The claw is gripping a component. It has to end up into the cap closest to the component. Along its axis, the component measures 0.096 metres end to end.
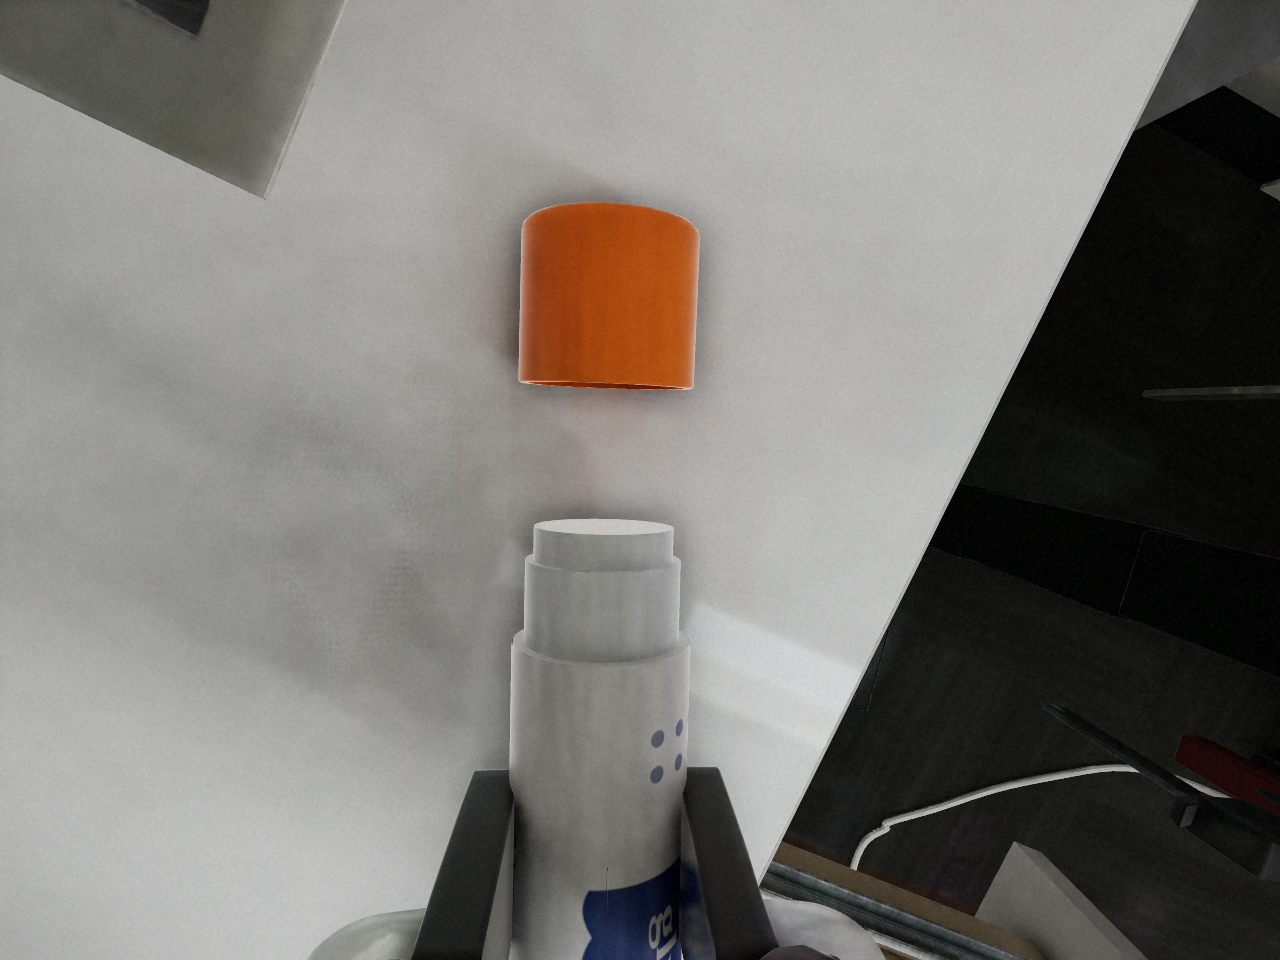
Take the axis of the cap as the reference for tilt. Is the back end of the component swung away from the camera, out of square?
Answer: No

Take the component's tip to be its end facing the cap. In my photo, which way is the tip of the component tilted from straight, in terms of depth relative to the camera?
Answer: Away from the camera

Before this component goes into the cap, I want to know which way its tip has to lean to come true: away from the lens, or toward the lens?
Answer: Toward the lens
